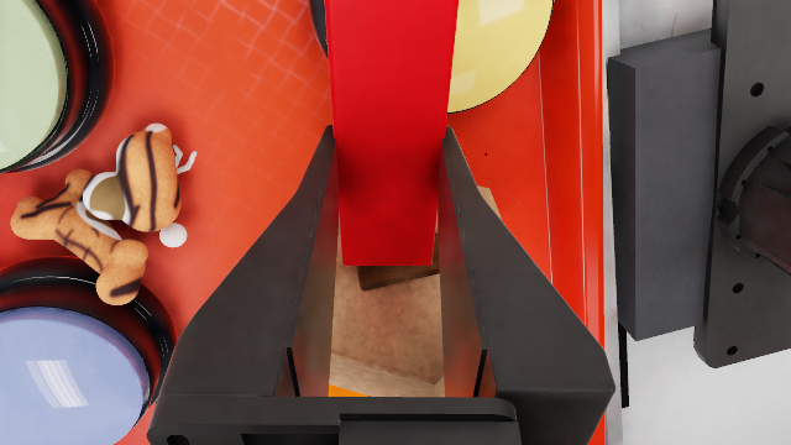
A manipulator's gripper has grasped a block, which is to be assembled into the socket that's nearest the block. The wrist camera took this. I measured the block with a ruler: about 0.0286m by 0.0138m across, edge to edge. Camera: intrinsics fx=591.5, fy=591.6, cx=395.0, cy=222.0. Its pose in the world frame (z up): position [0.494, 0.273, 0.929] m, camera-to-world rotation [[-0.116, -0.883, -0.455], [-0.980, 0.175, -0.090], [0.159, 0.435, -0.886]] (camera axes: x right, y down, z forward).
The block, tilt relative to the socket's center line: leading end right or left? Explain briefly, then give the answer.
Leading end at (387, 251)
50 mm back along its center line: (389, 126)
If it were straight, that would be at (369, 149)
The difference has a component of 22.5 px right
At about 3.86 px/mm, that's 22.5 / 3.86 = 5.8 mm
Its tail end leans asin(5.8 / 50) = 7° that way, so its leading end points left
So: left

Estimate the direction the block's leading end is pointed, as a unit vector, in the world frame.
[-0.94, 0.08, -0.34]

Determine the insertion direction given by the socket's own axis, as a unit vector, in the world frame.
[-0.88, -0.05, -0.47]

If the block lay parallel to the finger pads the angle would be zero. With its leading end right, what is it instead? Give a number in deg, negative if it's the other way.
0

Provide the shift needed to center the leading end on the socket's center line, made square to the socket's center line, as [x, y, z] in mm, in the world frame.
[-0.5, -4.1, 1.4]

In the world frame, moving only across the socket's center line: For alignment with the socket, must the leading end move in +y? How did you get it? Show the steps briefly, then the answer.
Move right ≈ 4.2 mm, along [0.01, -1.00, 0.08]
Move away from the camera ≈ -1.2 mm, along [0.48, -0.07, -0.88]
y: 4.2 × -1.0 + -1.2 × -0.07 = -4.1 mm
So: no

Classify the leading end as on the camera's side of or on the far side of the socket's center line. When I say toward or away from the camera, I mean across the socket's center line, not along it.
far side

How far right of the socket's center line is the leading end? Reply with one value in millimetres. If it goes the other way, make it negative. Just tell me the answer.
-4.2

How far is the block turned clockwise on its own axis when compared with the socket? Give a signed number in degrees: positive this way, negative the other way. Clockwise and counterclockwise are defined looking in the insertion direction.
11

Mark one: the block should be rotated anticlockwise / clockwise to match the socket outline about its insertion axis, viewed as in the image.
anticlockwise

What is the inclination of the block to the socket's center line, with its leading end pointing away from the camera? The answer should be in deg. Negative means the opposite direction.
-9
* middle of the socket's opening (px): (401, 261)
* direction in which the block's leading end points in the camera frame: [-0.02, 0.69, 0.72]
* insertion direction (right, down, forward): [0.08, 0.56, 0.82]
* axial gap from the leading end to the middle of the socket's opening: 5.6 mm
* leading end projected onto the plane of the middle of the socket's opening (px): (388, 260)
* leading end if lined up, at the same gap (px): (400, 252)
